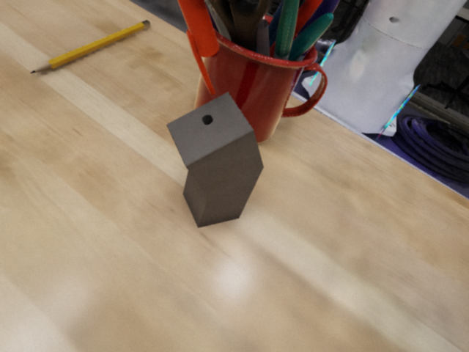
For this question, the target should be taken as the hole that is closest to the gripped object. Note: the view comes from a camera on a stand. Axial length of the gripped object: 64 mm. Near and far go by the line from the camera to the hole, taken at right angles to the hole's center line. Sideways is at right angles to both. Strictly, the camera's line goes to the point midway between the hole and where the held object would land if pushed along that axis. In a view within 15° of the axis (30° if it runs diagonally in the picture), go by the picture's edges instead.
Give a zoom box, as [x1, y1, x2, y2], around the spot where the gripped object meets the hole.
[150, 30, 270, 150]
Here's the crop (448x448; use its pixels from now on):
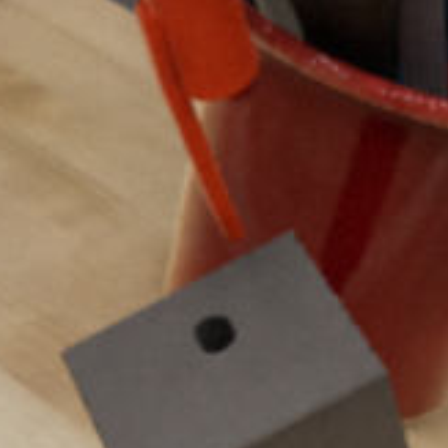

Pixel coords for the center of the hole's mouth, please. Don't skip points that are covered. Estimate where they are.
(215,333)

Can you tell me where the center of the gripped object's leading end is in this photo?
(236,237)

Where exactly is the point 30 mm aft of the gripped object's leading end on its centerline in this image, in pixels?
(155,39)

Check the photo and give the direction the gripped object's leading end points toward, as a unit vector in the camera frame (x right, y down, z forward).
[0.22, 0.47, 0.86]

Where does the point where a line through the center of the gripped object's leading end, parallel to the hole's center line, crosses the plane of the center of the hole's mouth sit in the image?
(249,271)

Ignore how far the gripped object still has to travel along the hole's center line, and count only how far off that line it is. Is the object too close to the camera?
No.

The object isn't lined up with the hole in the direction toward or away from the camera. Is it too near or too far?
Too far

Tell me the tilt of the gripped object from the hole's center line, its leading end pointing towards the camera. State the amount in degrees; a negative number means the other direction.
1

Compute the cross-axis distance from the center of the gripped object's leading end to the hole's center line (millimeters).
10.7 mm
